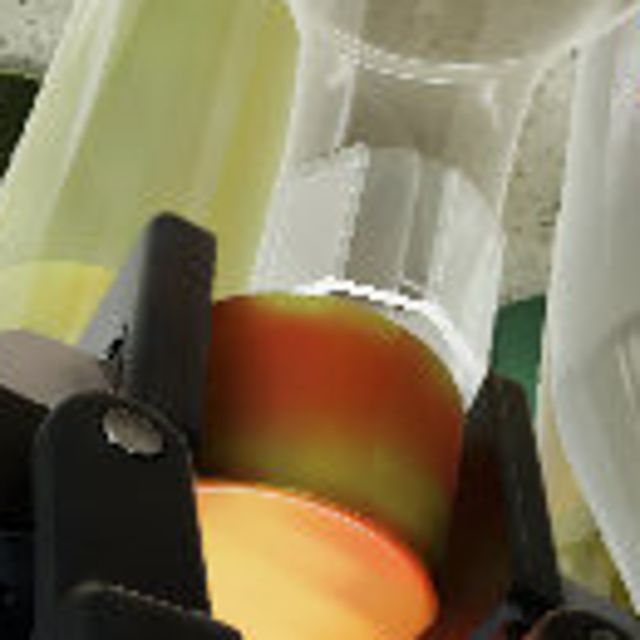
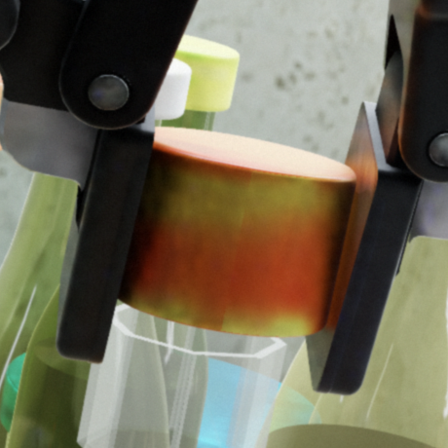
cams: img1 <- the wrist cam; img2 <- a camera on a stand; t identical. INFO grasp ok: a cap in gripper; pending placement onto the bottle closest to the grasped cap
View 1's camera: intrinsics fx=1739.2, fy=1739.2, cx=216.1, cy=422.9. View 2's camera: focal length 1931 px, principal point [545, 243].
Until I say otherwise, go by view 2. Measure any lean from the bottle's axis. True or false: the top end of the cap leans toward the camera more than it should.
False

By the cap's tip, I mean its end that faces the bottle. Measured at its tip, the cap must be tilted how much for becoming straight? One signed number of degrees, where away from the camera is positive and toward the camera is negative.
+2°

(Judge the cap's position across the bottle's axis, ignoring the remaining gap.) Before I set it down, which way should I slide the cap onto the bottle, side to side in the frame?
Left

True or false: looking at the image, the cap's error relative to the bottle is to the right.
True

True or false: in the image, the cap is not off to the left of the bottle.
True

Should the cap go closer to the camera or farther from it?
Closer

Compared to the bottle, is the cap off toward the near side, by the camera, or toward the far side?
Toward the far side, 3.3 mm.
